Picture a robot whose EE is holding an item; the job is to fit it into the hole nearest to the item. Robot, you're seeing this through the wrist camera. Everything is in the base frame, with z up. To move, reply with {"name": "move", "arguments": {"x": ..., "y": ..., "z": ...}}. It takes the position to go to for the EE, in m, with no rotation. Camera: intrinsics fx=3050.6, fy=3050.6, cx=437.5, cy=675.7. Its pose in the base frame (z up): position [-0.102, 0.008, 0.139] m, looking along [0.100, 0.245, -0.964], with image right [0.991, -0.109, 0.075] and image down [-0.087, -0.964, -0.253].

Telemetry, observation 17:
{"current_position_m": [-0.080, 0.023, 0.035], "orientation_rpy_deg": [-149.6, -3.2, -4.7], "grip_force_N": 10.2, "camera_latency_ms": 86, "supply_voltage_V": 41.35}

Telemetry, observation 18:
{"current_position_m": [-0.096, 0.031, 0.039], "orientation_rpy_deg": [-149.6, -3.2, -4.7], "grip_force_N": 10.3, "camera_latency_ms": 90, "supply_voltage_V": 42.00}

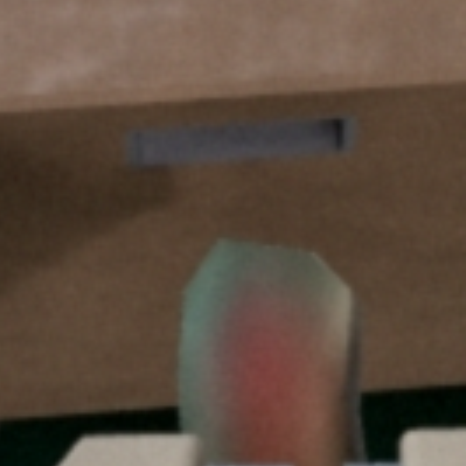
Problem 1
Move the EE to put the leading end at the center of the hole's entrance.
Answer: {"name": "move", "arguments": {"x": -0.096, "y": 0.036, "z": 0.036}}
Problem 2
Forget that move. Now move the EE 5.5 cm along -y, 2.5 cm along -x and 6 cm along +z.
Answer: {"name": "move", "arguments": {"x": -0.121, "y": -0.024, "z": 0.099}}
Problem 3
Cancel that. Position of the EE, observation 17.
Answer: [-0.080, 0.023, 0.035]
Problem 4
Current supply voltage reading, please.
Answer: 42.00 V
